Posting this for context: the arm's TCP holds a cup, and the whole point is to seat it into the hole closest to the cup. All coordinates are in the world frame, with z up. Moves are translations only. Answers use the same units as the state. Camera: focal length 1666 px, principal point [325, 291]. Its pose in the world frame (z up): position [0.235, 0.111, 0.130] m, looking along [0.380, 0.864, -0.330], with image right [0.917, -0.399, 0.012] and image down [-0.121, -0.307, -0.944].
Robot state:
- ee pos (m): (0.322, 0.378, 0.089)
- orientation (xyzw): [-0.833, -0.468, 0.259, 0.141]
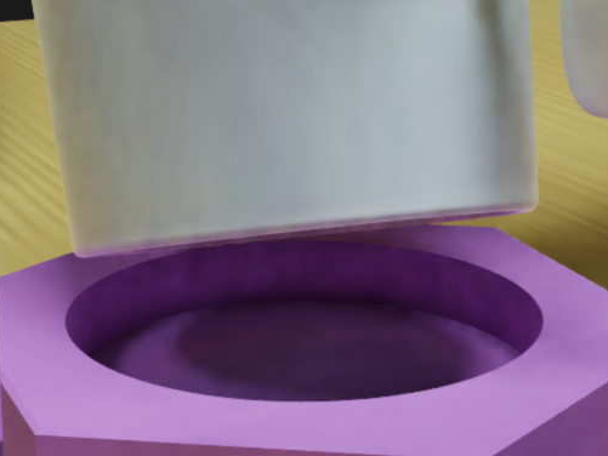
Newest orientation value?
[-0.833, -0.468, 0.259, 0.141]

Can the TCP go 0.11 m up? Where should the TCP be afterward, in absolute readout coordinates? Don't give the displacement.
(0.322, 0.378, 0.199)
